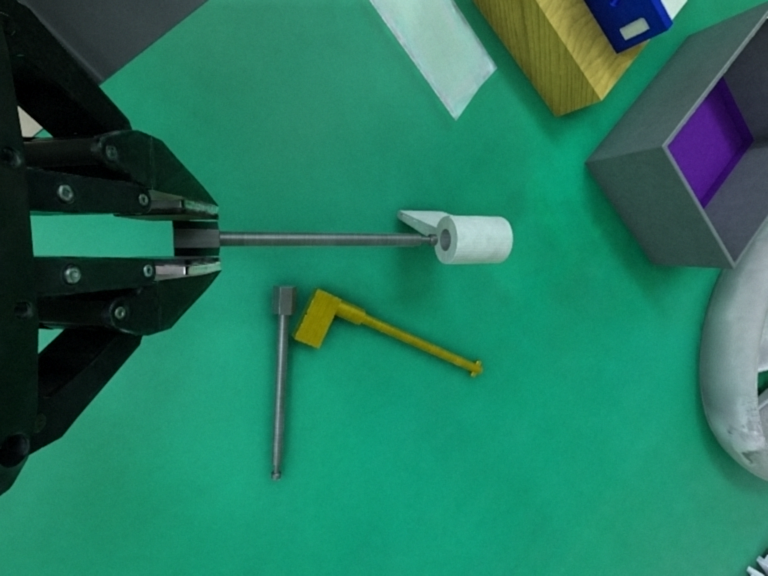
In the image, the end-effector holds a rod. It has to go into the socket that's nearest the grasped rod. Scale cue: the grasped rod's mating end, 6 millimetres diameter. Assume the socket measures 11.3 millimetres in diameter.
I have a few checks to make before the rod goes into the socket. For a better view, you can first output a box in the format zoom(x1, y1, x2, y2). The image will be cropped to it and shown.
zoom(360, 180, 460, 280)
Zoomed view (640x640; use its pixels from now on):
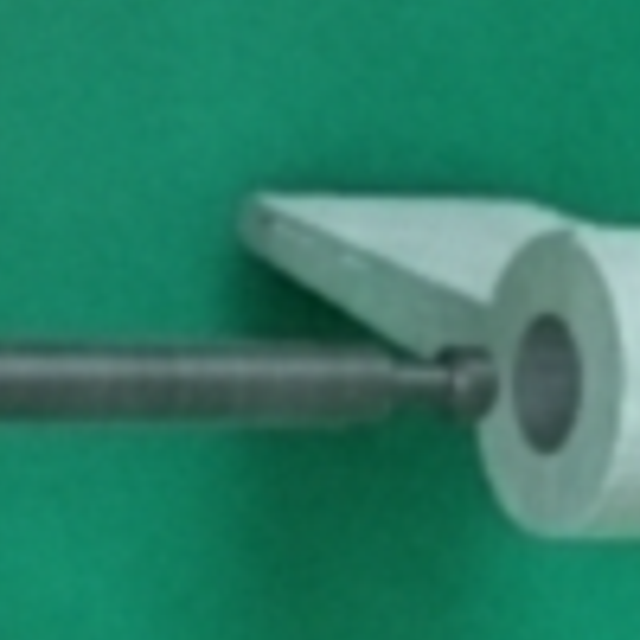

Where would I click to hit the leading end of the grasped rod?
(485, 384)

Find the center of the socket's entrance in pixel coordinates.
(546, 384)

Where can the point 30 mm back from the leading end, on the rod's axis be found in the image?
(139, 382)

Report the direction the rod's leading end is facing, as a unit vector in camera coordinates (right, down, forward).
[0.89, -0.05, 0.45]

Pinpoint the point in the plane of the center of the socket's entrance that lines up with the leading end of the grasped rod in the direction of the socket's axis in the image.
(556, 384)

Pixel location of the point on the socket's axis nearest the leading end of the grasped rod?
(474, 384)

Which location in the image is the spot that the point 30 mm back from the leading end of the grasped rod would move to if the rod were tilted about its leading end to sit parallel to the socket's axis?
(124, 384)

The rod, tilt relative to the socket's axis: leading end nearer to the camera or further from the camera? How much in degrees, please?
further, 5°

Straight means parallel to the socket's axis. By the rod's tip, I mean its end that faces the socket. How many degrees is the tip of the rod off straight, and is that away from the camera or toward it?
5°, away from the camera
